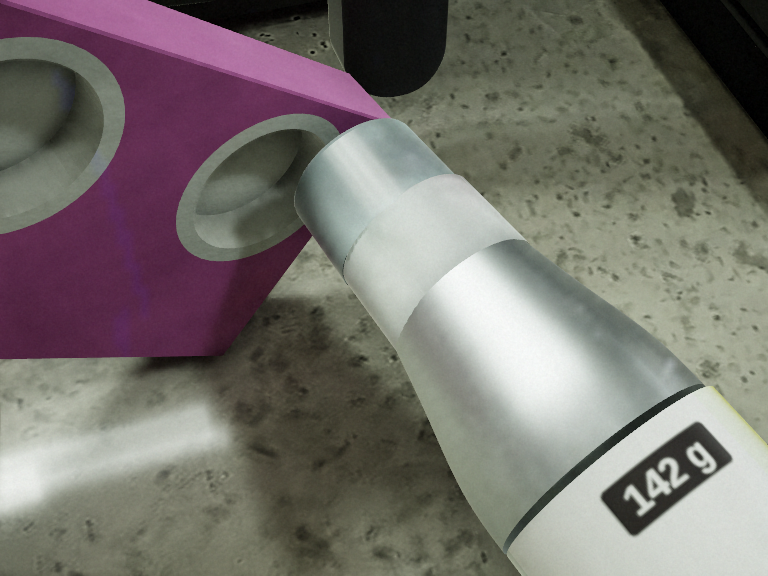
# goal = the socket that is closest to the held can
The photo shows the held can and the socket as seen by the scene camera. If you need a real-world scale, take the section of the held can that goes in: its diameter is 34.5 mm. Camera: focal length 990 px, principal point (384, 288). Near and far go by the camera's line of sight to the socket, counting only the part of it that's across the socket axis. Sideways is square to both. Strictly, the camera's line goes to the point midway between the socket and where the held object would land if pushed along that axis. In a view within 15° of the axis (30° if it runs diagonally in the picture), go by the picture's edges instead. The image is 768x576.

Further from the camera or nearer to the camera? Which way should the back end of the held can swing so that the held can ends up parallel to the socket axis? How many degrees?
3 degrees nearer
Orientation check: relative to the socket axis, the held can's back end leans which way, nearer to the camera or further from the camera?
Further
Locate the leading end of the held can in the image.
(351, 169)
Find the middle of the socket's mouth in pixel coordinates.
(263, 191)
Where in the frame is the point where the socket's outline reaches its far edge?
(293, 222)
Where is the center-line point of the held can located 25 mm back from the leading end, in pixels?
(414, 243)
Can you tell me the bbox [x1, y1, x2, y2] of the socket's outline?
[193, 129, 328, 248]
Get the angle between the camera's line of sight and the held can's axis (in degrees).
61
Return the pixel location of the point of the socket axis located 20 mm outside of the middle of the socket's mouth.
(309, 248)
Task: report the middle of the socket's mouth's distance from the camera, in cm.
23.5 cm
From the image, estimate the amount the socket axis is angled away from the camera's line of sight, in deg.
55
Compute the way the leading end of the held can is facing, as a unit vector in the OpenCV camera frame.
[-0.58, -0.72, 0.39]
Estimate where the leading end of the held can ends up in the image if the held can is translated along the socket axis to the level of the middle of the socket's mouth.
(332, 148)
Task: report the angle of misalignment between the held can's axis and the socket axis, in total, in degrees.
3
